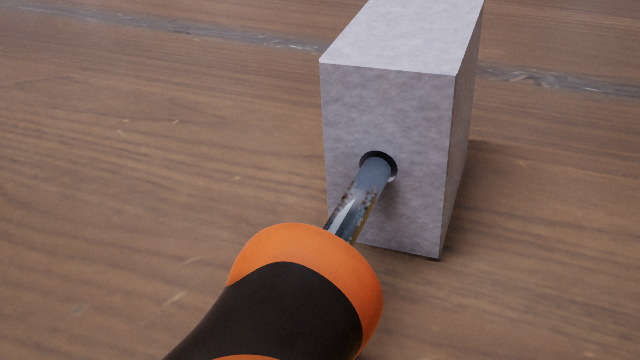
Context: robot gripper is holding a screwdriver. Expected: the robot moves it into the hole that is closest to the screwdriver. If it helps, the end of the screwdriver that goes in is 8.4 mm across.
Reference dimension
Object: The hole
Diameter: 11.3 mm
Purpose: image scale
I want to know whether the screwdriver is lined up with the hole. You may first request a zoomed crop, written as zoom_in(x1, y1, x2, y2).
zoom_in(320, 140, 440, 260)
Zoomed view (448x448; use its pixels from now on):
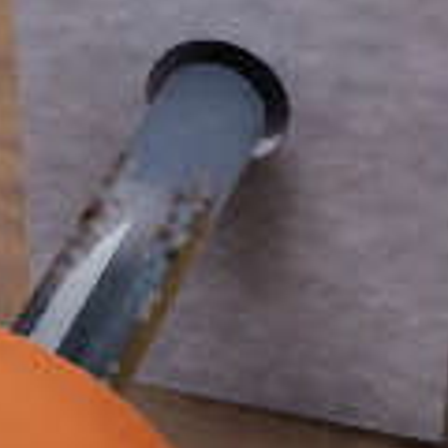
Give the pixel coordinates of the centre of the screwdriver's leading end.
(212,109)
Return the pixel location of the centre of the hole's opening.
(217,102)
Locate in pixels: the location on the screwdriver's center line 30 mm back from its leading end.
(81,337)
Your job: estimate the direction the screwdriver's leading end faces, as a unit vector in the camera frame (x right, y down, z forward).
[0.36, -0.51, 0.78]
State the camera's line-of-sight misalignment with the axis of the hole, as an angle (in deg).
37°
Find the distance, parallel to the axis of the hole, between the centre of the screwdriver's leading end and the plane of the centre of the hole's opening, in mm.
2 mm
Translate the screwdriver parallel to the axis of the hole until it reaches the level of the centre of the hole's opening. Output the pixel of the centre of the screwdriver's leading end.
(218,97)
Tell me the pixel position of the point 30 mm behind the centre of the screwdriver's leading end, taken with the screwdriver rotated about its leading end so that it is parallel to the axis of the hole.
(91,362)
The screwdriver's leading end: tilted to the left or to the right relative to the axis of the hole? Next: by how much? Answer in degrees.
right, 2°
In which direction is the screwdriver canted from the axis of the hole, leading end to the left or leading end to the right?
right
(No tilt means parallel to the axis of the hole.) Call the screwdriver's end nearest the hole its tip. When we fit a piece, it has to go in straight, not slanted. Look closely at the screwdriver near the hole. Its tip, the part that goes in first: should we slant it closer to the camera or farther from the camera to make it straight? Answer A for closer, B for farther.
A
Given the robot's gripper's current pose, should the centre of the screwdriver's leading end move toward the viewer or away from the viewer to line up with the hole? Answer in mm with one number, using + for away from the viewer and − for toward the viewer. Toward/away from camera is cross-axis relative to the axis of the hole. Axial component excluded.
0
